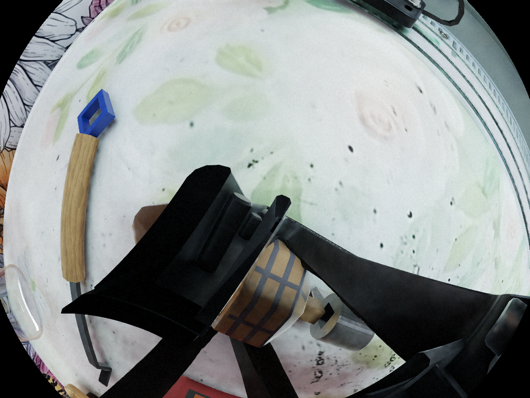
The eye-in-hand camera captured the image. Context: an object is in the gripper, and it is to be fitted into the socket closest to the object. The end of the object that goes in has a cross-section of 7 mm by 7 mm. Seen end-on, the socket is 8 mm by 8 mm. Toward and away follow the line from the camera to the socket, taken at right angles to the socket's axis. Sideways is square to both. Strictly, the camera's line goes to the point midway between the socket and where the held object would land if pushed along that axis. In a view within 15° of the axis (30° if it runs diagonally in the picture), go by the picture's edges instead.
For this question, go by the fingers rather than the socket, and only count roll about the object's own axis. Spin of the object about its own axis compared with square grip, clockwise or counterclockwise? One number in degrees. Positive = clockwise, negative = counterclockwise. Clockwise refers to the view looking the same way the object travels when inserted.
-1
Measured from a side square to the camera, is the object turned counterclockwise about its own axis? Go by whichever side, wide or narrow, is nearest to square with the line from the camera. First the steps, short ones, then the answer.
Across its leading end, its midline runs from (312, 318) to (323, 306)
Square to the camera, that would run from (314, 321) to (321, 304)
So it's rolled about 32° clockwise
Answer: no
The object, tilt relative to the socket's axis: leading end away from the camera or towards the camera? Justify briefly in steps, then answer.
Leading end at (317, 312)
50 mm back along its center line: (189, 250)
If it were straight, that would be at (196, 244)
The difference has a component of 3.6 px towards the camera
At about 0.7 px/mm, that's 3.6 / 0.7 = 5.1 mm
Its rear end leans asin(5.1 / 50) = 6° that way, so its leading end points away from the camera
Answer: away
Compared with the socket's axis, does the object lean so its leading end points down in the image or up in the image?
up
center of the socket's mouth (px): (325, 315)
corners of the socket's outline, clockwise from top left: (328, 302), (334, 312), (320, 329), (316, 317)
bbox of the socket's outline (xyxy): [316, 302, 334, 329]
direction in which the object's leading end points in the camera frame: [0.86, 0.50, 0.07]
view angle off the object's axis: 57 degrees
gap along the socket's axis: 2.0 mm
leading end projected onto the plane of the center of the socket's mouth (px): (322, 314)
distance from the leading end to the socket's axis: 2.3 mm
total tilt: 7 degrees
